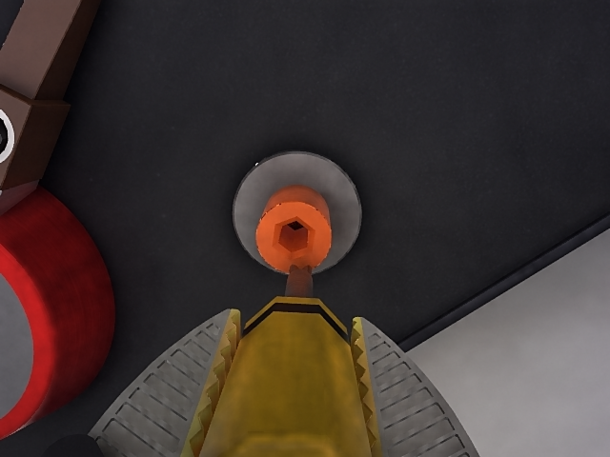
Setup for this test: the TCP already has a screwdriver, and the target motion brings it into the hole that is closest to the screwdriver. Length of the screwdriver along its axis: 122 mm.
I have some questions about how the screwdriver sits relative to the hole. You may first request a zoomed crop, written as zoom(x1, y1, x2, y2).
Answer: zoom(200, 180, 370, 350)
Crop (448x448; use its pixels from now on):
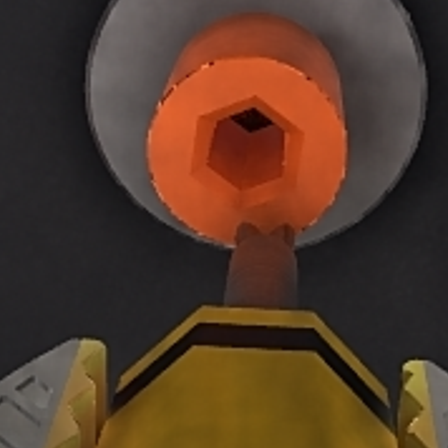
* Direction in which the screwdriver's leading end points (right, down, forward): [0.01, -0.17, 0.99]
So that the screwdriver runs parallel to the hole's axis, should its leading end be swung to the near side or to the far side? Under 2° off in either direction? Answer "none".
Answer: Near side
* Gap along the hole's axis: 2 mm
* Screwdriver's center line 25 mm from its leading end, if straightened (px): [258, 321]
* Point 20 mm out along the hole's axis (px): [239, 201]
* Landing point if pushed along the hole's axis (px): [265, 241]
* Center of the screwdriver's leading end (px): [264, 246]
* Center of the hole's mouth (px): [246, 154]
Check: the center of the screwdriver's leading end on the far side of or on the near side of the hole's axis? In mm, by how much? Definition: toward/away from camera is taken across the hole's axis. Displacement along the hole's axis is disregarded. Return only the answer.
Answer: 13 mm to the far side
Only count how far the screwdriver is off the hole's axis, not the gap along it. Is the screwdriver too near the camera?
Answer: No
